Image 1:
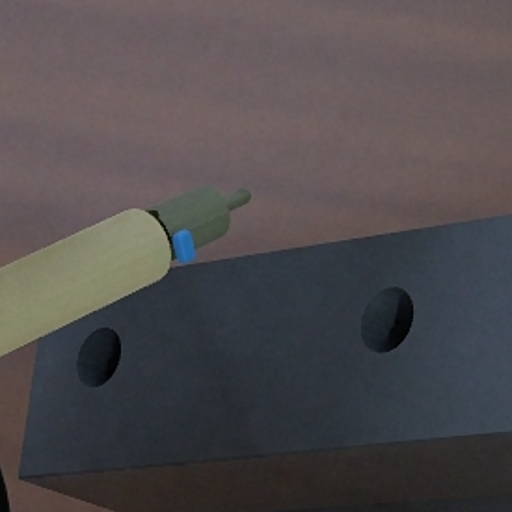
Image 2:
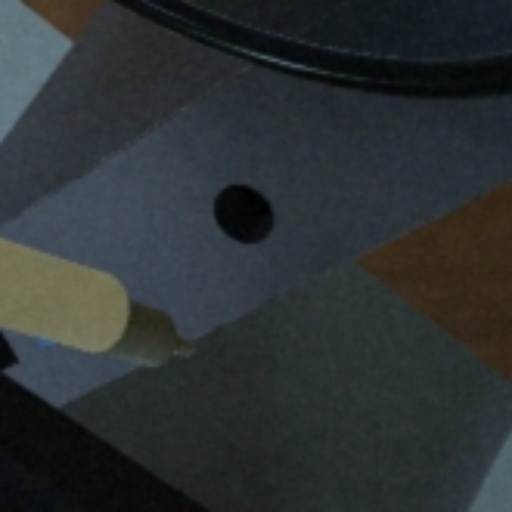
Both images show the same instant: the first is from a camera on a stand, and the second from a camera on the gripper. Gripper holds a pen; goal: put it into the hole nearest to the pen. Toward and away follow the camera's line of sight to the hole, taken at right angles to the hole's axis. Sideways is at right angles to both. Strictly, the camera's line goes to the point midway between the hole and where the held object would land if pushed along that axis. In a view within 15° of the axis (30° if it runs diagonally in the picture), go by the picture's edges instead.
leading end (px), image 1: (248, 193)
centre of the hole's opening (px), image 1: (387, 320)
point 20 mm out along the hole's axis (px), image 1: (280, 274)
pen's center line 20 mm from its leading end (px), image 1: (136, 245)
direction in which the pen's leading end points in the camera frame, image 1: [0.70, -0.36, 0.62]
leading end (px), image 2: (191, 349)
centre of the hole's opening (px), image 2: (243, 214)
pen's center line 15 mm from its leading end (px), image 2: (108, 324)
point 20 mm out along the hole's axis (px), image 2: (185, 266)
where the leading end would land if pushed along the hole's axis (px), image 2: (272, 265)
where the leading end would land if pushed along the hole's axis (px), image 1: (399, 260)
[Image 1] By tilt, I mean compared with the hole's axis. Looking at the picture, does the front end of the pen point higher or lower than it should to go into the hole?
higher
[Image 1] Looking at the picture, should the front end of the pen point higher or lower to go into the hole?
lower
